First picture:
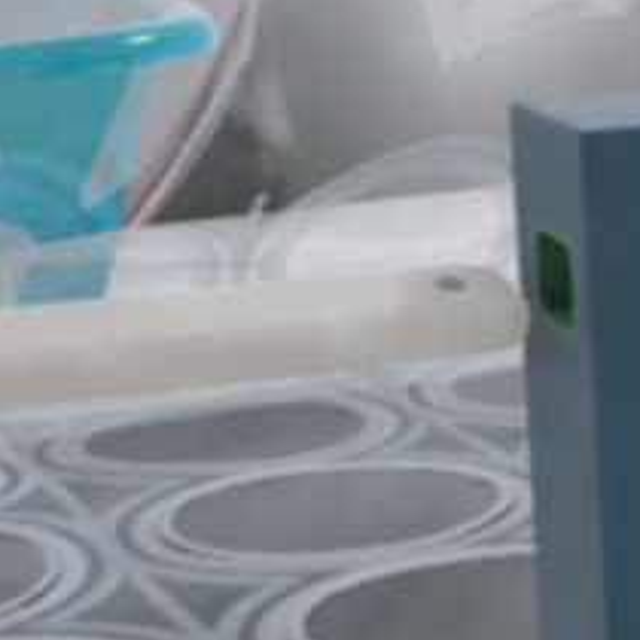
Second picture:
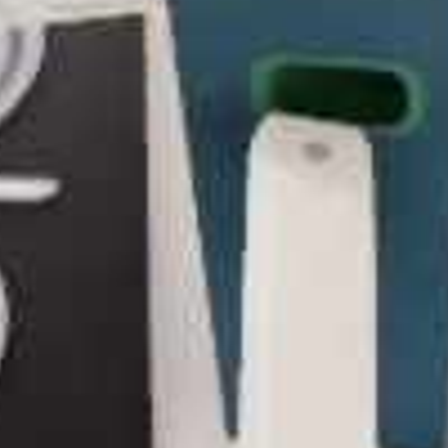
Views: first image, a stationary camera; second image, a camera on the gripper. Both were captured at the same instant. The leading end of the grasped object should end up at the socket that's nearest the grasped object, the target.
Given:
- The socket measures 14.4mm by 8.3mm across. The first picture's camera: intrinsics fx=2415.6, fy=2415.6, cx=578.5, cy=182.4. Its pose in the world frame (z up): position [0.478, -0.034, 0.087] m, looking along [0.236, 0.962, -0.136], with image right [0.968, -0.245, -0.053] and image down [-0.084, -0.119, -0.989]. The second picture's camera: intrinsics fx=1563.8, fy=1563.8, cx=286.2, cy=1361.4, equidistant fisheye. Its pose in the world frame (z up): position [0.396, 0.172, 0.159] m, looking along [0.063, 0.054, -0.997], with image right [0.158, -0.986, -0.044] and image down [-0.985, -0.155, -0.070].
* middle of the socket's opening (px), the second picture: (336,95)
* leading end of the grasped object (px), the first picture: (516,304)
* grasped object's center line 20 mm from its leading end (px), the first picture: (320,325)
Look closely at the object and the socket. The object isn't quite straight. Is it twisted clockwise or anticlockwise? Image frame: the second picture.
clockwise
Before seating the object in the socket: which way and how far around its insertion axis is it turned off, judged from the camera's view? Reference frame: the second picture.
clockwise 15°
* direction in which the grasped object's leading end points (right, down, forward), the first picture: [0.92, -0.08, 0.38]
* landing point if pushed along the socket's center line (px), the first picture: (550,300)
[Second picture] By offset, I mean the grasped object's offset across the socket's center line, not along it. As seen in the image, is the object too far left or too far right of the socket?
Too far left
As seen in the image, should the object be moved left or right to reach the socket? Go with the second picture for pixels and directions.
Right
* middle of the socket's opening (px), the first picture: (554,278)
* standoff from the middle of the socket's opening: 3 mm
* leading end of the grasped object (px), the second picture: (311,130)
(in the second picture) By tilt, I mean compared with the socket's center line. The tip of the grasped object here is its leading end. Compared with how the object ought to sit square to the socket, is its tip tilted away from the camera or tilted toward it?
Away from the camera
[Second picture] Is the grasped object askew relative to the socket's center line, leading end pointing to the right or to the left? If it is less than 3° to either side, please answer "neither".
left
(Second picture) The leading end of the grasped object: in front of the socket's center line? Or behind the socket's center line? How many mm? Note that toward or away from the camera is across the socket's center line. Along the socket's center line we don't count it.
3 mm behind
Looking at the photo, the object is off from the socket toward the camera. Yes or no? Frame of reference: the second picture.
No
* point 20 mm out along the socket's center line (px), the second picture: (306,217)
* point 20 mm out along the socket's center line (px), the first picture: (351,298)
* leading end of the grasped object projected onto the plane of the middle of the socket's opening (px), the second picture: (316,110)
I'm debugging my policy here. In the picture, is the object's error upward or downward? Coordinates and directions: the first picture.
Downward
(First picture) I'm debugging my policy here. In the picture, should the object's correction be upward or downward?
Upward
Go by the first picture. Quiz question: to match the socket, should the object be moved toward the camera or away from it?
Toward it
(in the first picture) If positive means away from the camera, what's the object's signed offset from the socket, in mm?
+3 mm
